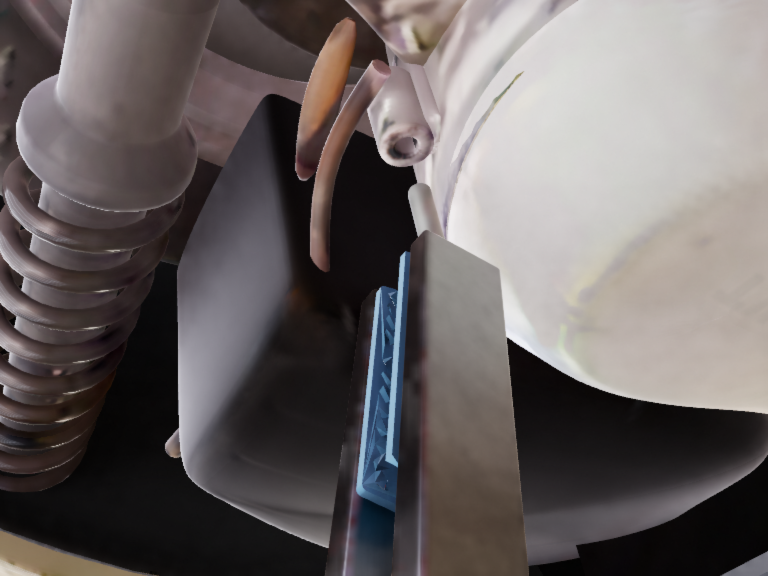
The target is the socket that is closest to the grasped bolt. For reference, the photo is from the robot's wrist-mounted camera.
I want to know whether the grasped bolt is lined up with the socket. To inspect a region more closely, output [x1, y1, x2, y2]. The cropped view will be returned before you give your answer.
[330, 100, 500, 270]
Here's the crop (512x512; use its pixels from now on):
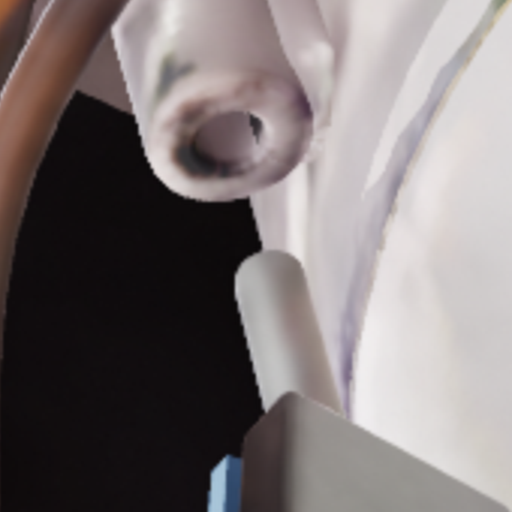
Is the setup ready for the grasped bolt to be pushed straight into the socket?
No. Swing the grasped bolt's back end 7 deg away from the camera, pivoting on its leading end. Then slide it straight in.
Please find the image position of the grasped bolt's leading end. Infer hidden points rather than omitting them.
[268, 274]
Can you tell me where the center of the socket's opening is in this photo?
[232, 142]
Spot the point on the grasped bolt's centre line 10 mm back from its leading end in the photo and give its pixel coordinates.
[288, 351]
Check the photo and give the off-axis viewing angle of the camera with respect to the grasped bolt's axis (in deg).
40
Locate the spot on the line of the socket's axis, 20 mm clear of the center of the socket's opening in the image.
[281, 307]
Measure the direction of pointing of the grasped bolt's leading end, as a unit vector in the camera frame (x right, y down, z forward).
[-0.14, -0.71, 0.69]
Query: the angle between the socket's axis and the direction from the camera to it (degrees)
44
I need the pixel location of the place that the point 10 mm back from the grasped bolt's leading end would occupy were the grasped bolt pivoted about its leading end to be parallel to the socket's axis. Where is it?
[294, 361]
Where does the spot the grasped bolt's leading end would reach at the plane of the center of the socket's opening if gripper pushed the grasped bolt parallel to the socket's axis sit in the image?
[229, 143]
